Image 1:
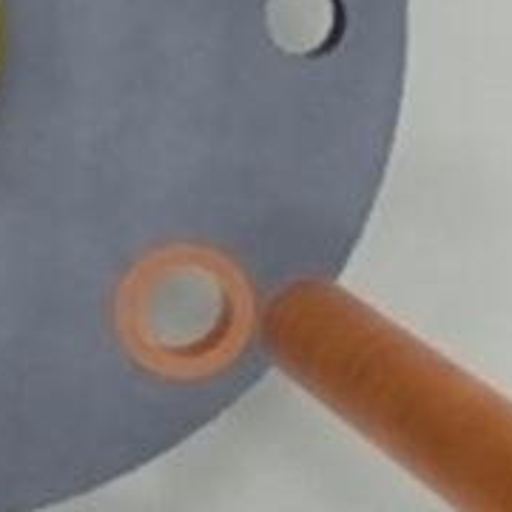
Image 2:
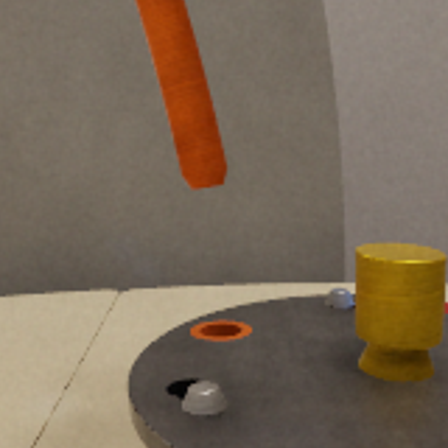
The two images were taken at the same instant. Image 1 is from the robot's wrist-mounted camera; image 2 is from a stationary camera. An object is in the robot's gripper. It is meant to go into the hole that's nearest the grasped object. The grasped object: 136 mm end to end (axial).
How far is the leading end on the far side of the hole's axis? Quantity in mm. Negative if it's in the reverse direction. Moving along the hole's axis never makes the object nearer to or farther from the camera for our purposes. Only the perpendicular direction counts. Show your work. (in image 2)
Image 2: leading end at (207, 186), hole at (221, 330)
Image 1: leading end at (298, 319), hole at (185, 312)
Let g be the gap along the axis, d the offset away from image 2's camera, and s the offset to the right in image 2
s ≈ -0.6 mm
In image 2 it looks 36.8 mm out along the axis: 0.95 g + 0.31 d = 36.8
In image 1 it looks -8.2 mm across the axis (down is positive): 0.83 d + 0.56 s = -8.2
Solving: g = 41.8 mm, d = -9.5 mm
Answer: -9.5
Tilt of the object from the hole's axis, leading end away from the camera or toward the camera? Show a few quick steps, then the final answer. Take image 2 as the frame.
If it were straight, the object would be seen about 85° from end-on
It's seen about 87° from end-on
Its tail end leans 87 - 85 = 2° away from the camera, so its leading end points toward the camera
Answer: Toward
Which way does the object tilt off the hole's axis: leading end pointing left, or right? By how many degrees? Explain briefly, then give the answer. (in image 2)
Leading end at (207, 186)
30 mm back along its center line: (180, 72)
If it were straight, that would be at (193, 70)
The difference has a component of 13.1 px left
At about 4.0 px/mm, that's 13.1 / 4.0 = 3.3 mm
Its tail end leans asin(3.3 / 30) = 6° that way, so its leading end points right
Answer: Right, 6°
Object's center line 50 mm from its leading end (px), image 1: (506, 471)
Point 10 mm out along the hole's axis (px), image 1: (205, 330)
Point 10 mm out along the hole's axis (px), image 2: (219, 296)
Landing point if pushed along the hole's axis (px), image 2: (219, 341)
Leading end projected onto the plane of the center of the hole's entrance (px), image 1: (204, 244)
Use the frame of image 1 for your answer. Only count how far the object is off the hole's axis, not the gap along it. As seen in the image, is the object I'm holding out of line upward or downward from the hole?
upward
